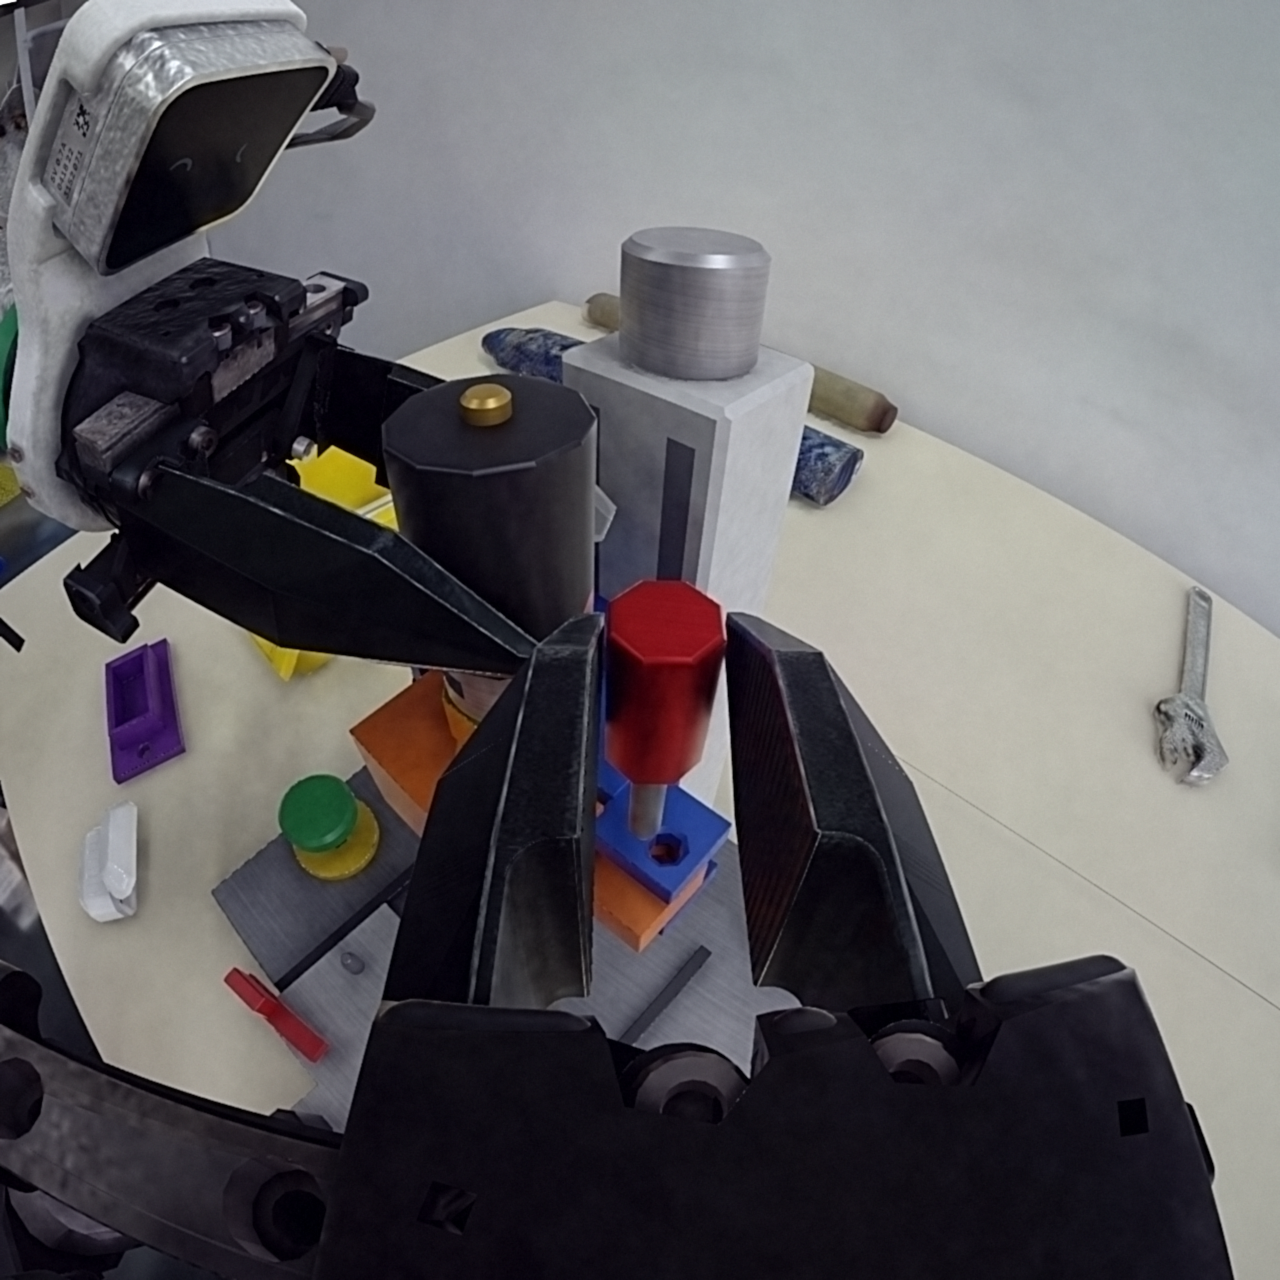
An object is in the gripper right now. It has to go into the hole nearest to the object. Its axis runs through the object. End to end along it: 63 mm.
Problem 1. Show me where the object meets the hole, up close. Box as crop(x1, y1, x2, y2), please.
crop(540, 740, 730, 930)
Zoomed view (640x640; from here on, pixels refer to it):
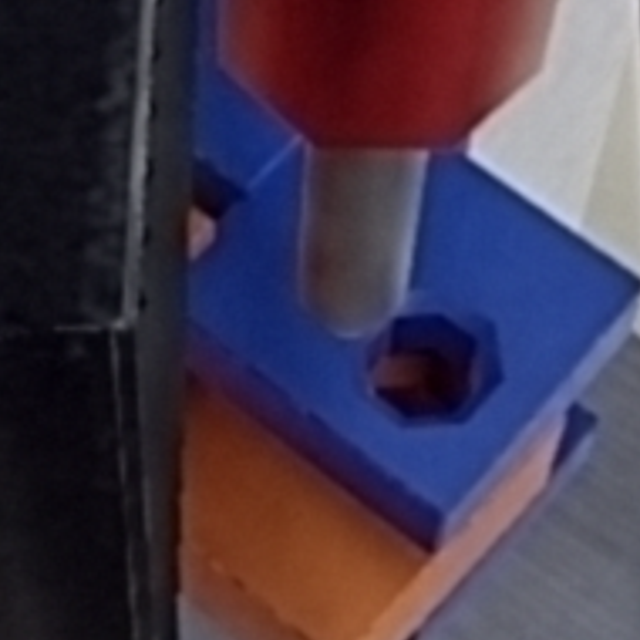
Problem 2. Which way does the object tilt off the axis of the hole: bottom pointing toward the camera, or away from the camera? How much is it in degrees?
Away, 1°
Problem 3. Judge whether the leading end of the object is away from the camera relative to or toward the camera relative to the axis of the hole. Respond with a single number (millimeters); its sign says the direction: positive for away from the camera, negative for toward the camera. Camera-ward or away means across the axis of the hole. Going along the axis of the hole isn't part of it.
-2.8
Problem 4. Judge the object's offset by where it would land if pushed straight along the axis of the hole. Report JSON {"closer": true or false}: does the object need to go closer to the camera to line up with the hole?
{"closer": false}
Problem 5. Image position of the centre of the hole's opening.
(425, 357)
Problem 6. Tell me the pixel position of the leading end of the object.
(347, 319)
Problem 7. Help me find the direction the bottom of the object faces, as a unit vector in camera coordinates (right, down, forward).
[-0.04, 0.67, 0.74]
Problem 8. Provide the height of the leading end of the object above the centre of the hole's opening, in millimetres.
9.9 mm
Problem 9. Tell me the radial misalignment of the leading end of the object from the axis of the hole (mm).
5.8 mm
